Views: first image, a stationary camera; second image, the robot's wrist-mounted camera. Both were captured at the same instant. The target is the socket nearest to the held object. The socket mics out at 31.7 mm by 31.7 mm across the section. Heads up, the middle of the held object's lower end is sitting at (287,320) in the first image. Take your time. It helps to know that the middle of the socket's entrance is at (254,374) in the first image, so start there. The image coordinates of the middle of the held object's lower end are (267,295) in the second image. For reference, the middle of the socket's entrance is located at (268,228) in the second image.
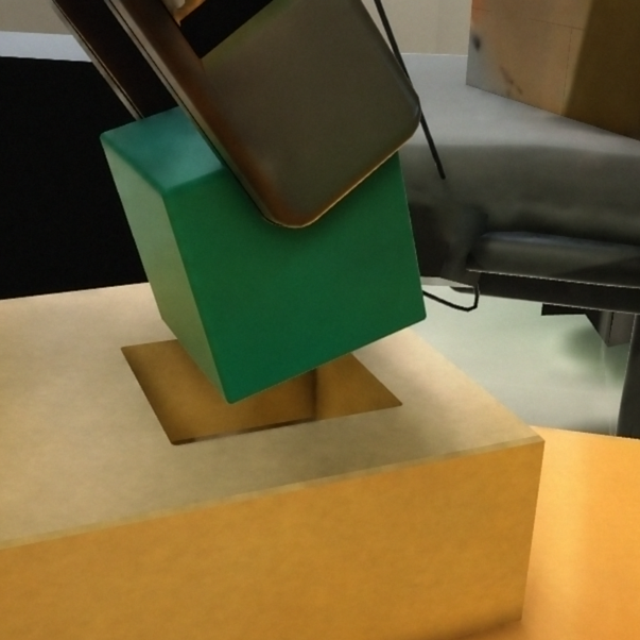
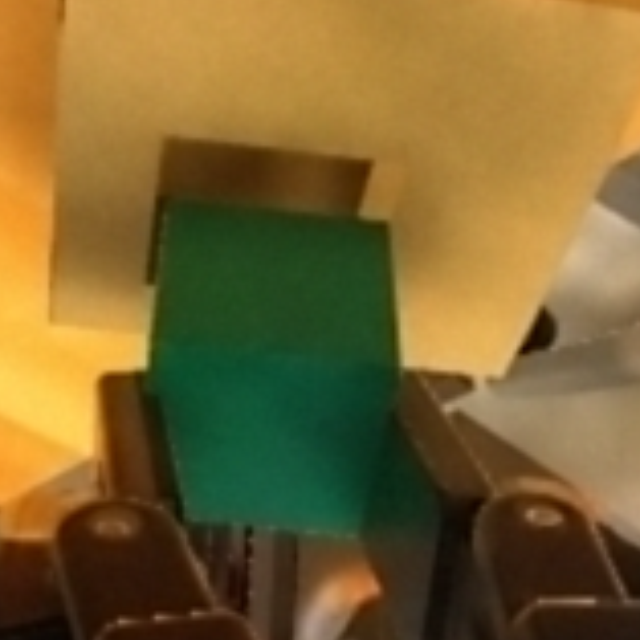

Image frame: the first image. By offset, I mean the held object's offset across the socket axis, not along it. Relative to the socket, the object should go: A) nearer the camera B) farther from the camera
A
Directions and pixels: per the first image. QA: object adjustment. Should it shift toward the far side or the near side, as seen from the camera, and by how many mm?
Near side, 2.5 mm
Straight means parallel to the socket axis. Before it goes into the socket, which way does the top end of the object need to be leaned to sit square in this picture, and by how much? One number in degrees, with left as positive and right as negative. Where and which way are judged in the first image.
-13°
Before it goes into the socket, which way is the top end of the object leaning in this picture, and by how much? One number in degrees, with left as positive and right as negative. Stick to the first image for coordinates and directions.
13°
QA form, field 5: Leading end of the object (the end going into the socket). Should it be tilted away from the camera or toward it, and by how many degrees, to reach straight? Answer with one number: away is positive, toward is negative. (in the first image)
-7°
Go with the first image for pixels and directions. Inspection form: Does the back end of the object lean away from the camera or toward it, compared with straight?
The back end leans 7° toward the camera.
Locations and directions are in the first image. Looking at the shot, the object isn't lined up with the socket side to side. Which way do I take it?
Left
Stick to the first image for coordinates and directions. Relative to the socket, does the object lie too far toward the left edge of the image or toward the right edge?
It lies too far toward the right edge.
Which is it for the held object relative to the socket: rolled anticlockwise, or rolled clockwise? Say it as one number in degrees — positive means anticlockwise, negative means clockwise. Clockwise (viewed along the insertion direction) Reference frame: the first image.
3
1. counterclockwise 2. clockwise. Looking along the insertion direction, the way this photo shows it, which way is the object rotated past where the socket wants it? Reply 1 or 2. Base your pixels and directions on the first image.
1
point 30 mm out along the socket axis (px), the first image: (251,163)
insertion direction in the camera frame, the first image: [-0.01, 0.90, 0.44]
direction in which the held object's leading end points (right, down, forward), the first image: [0.21, 0.82, 0.54]
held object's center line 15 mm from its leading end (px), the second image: (264,368)
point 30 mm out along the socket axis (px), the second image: (262,416)
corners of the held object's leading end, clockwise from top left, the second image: (167,195), (390,218), (356,386), (154,365)
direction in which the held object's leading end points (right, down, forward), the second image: [0.17, -0.64, 0.75]
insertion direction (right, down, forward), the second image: [0.14, -0.81, 0.57]
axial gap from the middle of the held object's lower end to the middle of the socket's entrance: 7.2 mm
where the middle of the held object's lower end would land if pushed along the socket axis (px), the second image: (268,254)
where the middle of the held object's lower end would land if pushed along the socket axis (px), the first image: (287,366)
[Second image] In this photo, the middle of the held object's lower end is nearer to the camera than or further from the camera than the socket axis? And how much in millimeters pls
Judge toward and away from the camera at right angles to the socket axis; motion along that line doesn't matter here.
5.4 mm further
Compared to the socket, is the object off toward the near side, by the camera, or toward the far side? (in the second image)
Toward the far side, 5.4 mm.
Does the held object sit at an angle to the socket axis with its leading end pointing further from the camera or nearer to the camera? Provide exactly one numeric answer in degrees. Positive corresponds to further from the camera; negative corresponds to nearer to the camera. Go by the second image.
15
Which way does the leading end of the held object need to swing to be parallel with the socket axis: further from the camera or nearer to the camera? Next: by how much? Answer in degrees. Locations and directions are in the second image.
15° nearer
